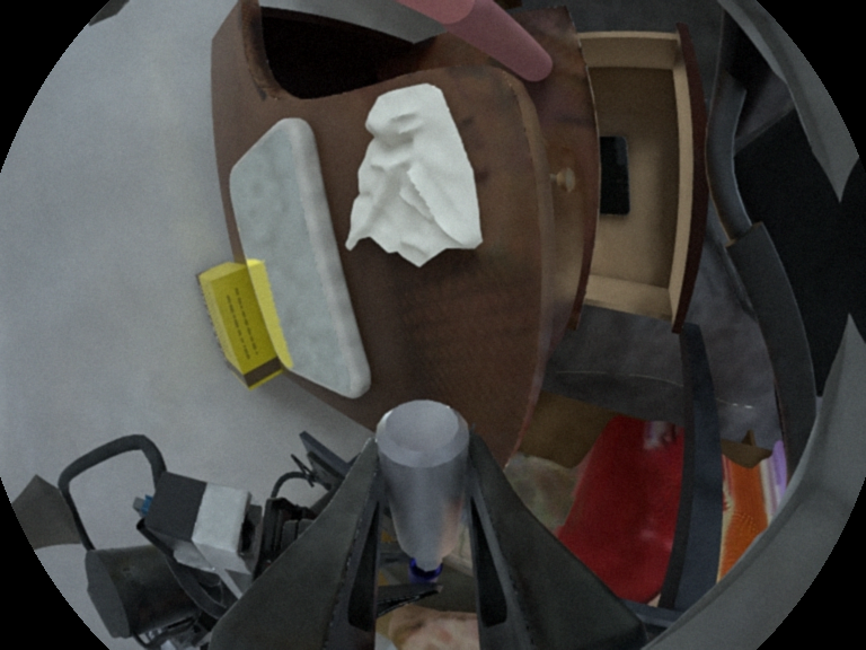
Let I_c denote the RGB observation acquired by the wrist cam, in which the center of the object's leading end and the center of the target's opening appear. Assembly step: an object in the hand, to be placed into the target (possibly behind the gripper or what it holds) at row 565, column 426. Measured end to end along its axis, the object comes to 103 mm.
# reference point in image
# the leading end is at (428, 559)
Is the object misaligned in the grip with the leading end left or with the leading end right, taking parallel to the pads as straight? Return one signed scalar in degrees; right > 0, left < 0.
1
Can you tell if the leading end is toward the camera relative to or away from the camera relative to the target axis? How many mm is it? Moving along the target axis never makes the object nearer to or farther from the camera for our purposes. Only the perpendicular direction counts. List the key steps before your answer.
Leading end at (428, 559), target at (426, 565)
Gap along the axis ≈ 10.2 mm
Pushed straight in, it lands at (426, 564)
Its miss has a component of 0.9 px away from the camera
Scale that way ≈ 1.66 px/mm
Offset = 0.9 / 1.66 = 0.5 mm
Answer: away, 0.5 mm
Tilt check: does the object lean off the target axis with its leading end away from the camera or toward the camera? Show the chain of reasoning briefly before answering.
Leading end at (428, 559)
50 mm back along its center line: (425, 516)
If it were straight, that would be at (440, 524)
The difference has a component of 3.9 px away from the camera
At about 2.25 px/mm, that's 3.9 / 2.25 = 1.7 mm
Its back end leans asin(1.7 / 50) = 2° that way, so its leading end points toward the camera
Answer: toward
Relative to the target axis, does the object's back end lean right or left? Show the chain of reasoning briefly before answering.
Leading end at (428, 559)
50 mm back along its center line: (425, 516)
If it were straight, that would be at (440, 524)
The difference has a component of 16.3 px left
At about 2.61 px/mm, that's 16.3 / 2.61 = 6.2 mm
Its back end leans asin(6.2 / 50) = 7° that way, so its leading end points right
Answer: left
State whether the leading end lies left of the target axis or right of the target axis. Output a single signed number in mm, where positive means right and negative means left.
0.2
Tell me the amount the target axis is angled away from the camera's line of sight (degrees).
16 degrees
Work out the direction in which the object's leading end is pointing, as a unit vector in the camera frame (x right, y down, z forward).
[0.01, 0.89, 0.45]
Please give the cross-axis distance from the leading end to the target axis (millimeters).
0.6 mm
